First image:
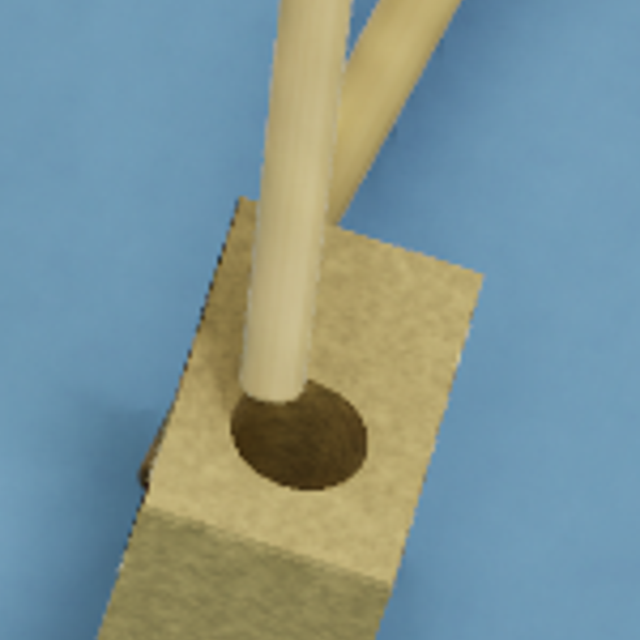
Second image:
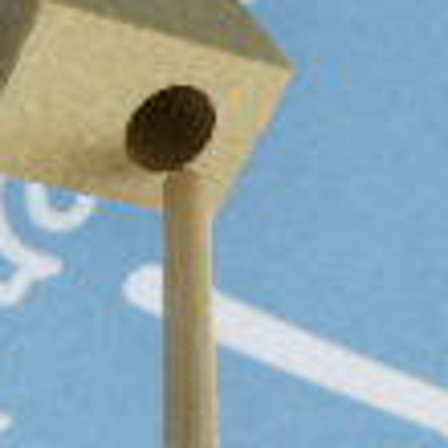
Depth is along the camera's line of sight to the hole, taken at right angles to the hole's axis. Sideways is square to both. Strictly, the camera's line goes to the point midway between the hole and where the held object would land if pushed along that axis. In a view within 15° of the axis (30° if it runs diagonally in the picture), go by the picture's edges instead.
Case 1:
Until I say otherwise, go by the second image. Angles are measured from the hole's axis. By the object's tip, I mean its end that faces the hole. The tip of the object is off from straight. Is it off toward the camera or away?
away
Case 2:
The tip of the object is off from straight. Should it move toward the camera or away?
toward
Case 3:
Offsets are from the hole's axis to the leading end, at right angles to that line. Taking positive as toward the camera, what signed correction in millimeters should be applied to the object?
+2.2 mm
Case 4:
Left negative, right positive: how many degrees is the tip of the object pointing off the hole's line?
20°
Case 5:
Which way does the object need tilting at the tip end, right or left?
Left
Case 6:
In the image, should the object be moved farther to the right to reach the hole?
Yes
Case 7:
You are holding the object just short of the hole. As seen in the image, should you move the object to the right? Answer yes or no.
Yes
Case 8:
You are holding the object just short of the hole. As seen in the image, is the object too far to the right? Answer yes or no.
No
